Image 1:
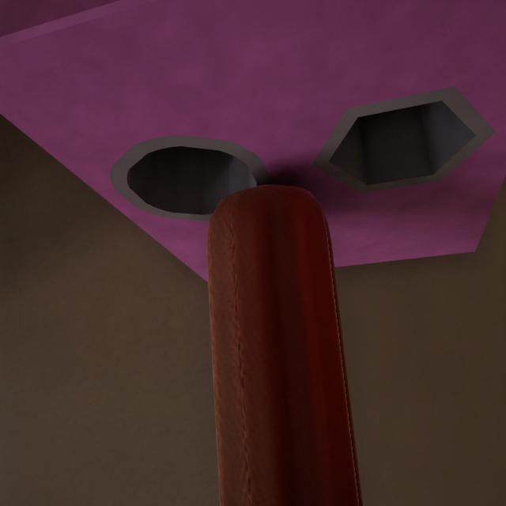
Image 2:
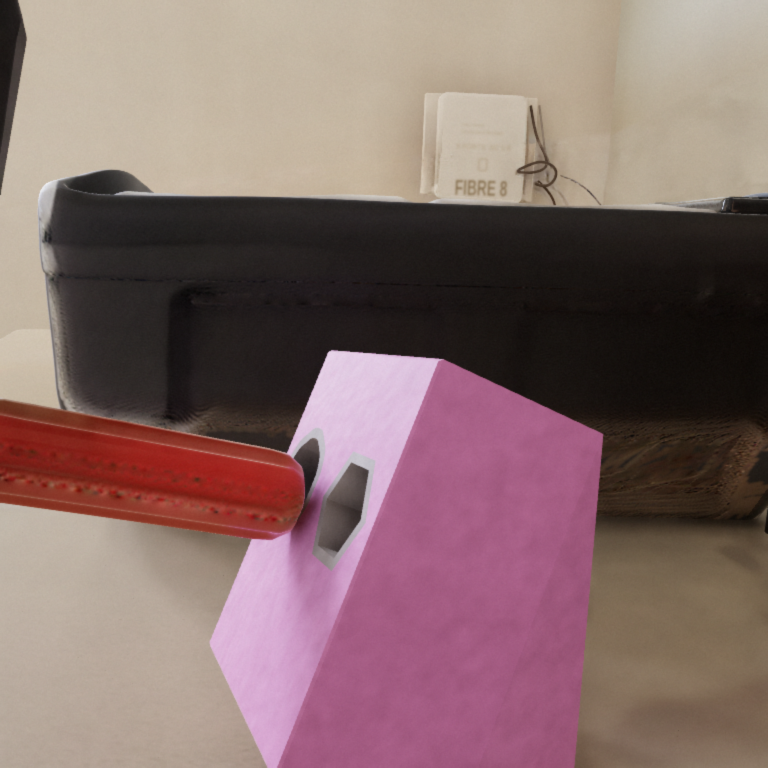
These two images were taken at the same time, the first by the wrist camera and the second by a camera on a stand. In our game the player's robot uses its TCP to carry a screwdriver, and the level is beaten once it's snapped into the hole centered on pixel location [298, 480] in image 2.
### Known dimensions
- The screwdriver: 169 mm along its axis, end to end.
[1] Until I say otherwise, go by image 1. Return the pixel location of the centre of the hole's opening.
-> (192, 185)
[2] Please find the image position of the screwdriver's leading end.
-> (264, 191)
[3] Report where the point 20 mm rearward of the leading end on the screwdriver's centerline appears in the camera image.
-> (276, 326)
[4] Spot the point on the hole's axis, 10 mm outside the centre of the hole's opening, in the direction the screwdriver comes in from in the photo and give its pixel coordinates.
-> (189, 245)
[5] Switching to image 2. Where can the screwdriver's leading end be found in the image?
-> (300, 500)
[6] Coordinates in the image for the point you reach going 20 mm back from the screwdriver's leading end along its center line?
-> (202, 484)
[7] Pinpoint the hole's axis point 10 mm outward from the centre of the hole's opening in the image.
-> (255, 464)
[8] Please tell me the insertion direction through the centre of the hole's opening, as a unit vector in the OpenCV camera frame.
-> [0.85, 0.38, 0.36]
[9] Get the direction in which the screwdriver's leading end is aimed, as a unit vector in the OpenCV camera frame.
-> [0.90, 0.21, 0.39]
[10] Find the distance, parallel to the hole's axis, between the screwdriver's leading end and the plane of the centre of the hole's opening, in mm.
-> 1.4 mm
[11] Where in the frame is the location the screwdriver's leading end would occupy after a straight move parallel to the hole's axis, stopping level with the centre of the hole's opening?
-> (306, 502)
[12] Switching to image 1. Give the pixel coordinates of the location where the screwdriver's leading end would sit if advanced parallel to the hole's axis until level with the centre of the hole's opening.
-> (264, 183)
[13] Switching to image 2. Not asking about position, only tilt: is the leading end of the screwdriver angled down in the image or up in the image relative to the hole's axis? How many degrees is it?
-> 10 degrees up
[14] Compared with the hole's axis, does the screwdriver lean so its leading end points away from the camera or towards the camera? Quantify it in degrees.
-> 0 degrees
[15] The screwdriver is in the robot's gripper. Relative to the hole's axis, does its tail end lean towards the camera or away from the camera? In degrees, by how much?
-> 0 degrees
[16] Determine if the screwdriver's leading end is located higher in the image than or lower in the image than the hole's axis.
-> lower
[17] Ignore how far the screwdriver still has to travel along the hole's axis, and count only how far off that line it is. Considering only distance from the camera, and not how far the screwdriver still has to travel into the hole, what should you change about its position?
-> Move it farther from the camera
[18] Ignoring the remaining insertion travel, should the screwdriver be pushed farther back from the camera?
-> Yes.
